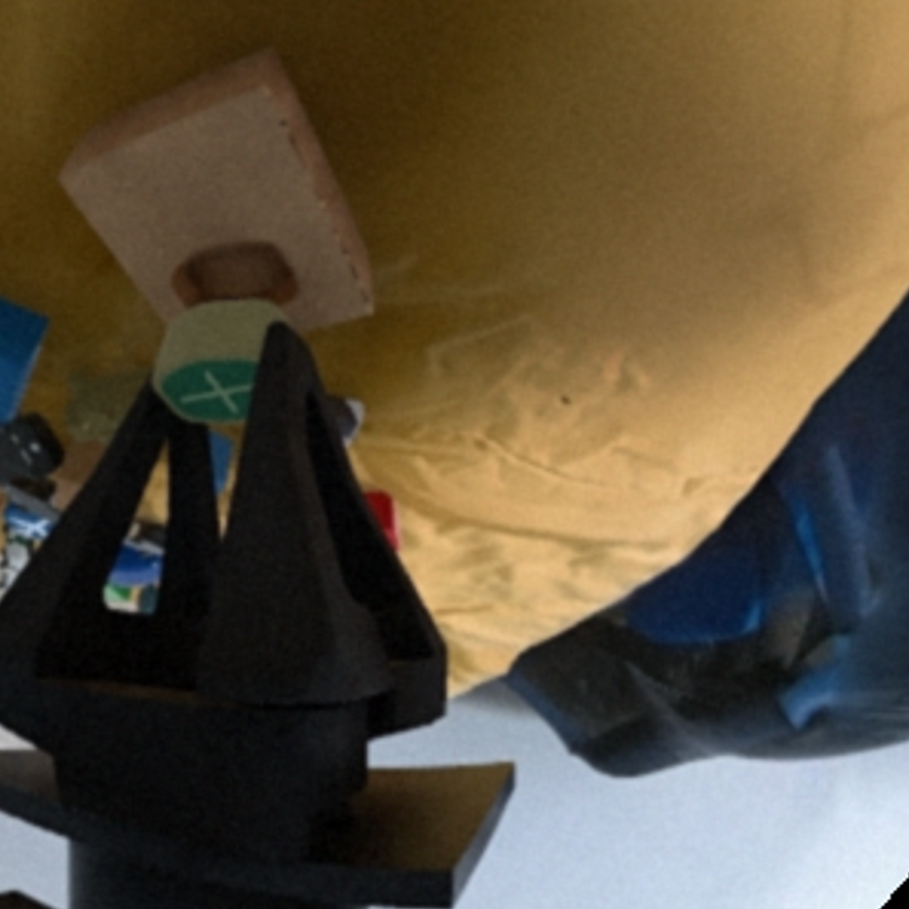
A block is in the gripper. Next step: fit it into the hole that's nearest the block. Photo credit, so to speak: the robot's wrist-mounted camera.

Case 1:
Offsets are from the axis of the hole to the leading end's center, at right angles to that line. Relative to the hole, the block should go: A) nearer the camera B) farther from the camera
A
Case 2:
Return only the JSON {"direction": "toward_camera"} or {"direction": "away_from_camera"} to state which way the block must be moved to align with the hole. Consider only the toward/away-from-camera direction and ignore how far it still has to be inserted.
{"direction": "toward_camera"}
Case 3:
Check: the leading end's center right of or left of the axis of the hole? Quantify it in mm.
right, 1.6 mm
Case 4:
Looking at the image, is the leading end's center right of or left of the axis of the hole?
right
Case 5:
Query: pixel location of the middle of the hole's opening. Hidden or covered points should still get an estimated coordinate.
(233, 284)
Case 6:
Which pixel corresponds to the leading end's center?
(231, 338)
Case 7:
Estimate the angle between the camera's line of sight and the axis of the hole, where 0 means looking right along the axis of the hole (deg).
41.8°
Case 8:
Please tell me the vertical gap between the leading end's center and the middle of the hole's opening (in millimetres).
15.1 mm
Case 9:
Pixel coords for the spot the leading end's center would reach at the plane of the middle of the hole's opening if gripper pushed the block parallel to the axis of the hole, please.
(238, 295)
